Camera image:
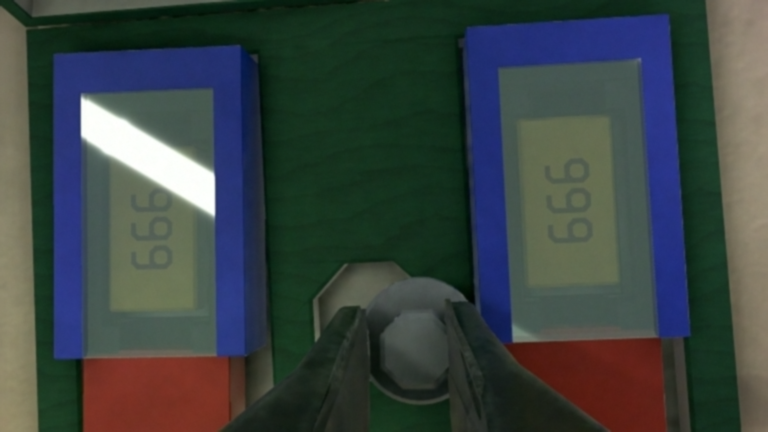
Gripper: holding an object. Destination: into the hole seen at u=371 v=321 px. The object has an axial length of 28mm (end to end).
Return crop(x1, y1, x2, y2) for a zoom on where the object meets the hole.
crop(260, 12, 680, 432)
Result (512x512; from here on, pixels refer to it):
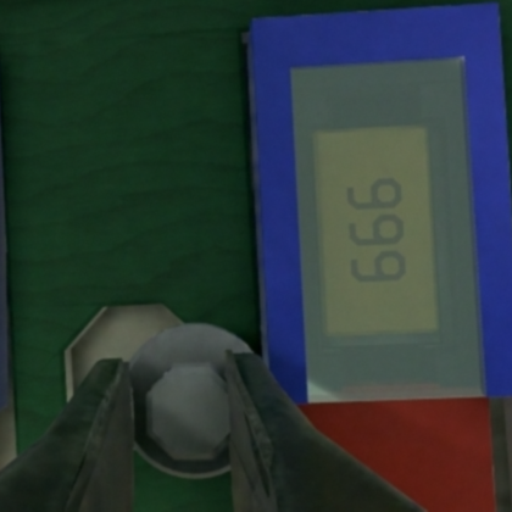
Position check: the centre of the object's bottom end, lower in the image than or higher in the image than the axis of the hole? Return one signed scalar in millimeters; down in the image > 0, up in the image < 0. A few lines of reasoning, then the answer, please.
Leading end at (195, 393), hole at (136, 377)
Gap along the axis ≈ 16.0 mm
Pushed straight in, it lands at (197, 385)
Its miss has a component of 7.2 px down in the image
Scale that way ≈ 5.0 px/mm
Offset = 7.2 / 5.0 = 1.4 mm
Answer: 1.4
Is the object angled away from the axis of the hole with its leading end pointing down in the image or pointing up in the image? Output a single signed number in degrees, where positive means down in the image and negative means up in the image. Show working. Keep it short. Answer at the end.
Leading end at (195, 393)
20 mm back along its center line: (192, 407)
If it were straight, that would be at (192, 407)
The difference has a component of 0.3 px down in the image
At about 6.27 px/mm, that's 0.3 / 6.27 = 0.0 mm
Its rear end leans asin(0.0 / 20) = 0° that way
Answer: 0
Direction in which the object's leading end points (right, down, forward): [0.07, 0.05, 1.00]
